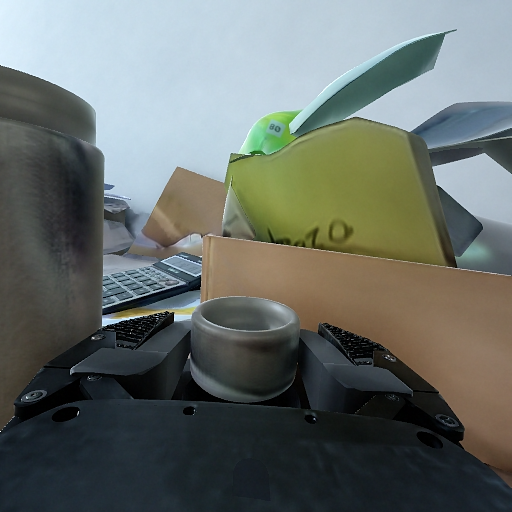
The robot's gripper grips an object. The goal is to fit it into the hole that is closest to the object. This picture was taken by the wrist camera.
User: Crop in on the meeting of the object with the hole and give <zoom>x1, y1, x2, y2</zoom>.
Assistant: <zoom>150, 270, 380, 500</zoom>
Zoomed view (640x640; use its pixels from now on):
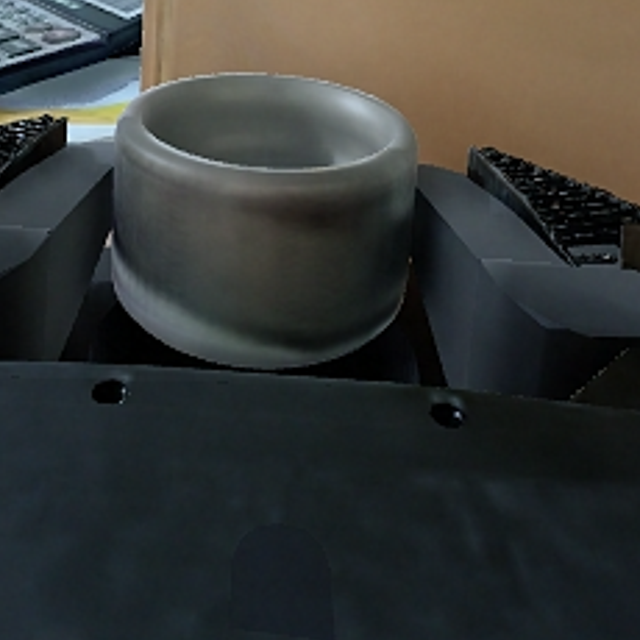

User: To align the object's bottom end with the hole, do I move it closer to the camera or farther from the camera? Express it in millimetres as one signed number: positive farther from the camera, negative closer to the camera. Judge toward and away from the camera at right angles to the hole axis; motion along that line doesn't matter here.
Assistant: -14.8
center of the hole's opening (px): (255, 347)
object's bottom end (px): (259, 277)
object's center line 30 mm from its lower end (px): (268, 143)
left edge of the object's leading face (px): (119, 268)
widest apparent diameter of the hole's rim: 330 px
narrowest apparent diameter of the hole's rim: 219 px

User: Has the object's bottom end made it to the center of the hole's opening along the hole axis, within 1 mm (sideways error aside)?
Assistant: no
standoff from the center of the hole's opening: 5.8 mm
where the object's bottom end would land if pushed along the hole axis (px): (257, 302)
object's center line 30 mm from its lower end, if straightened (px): (269, 142)
